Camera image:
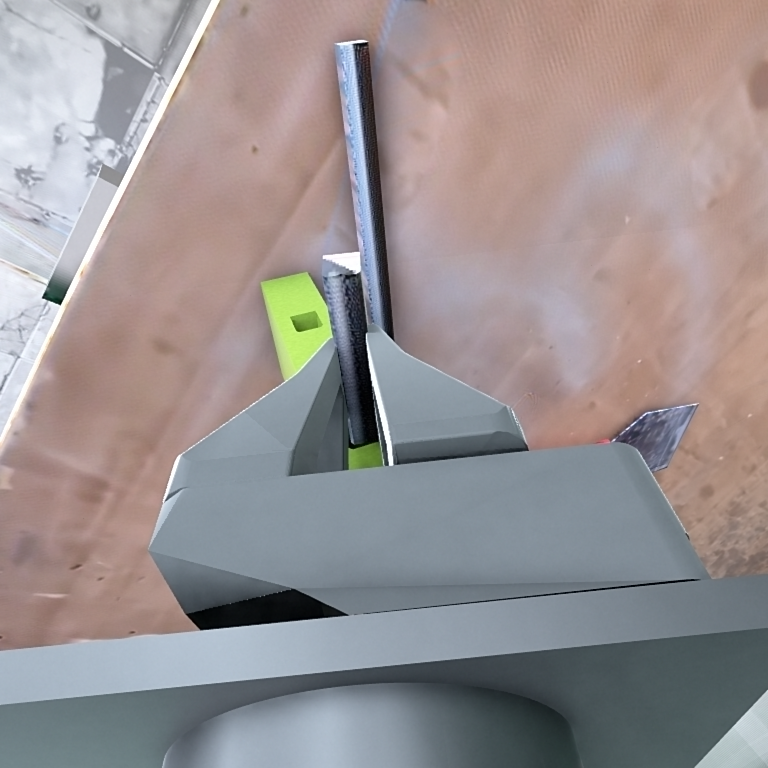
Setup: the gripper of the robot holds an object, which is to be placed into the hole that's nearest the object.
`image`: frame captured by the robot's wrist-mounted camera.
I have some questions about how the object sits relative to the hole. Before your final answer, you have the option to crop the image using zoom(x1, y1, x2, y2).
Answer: zoom(250, 290, 460, 500)
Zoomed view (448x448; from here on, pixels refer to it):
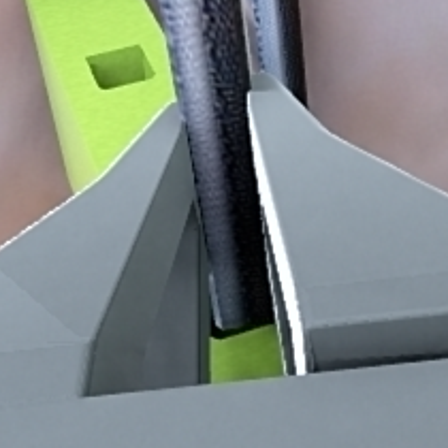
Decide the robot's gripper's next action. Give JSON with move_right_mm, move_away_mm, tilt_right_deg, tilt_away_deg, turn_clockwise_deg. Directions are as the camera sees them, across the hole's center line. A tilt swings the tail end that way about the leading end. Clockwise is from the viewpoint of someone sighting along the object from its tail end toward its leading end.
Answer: {"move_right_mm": -1.8, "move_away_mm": 1.5, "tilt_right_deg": 1, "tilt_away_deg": 1, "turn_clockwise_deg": -16}
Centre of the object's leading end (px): (246, 298)
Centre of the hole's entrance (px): (234, 299)
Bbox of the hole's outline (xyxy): [184, 260, 287, 342]
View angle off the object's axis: 47 degrees
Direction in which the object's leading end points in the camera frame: [0.08, 0.78, 0.62]
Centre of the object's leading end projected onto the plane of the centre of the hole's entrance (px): (247, 304)
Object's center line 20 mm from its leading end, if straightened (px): (232, 189)
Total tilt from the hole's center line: 2 degrees
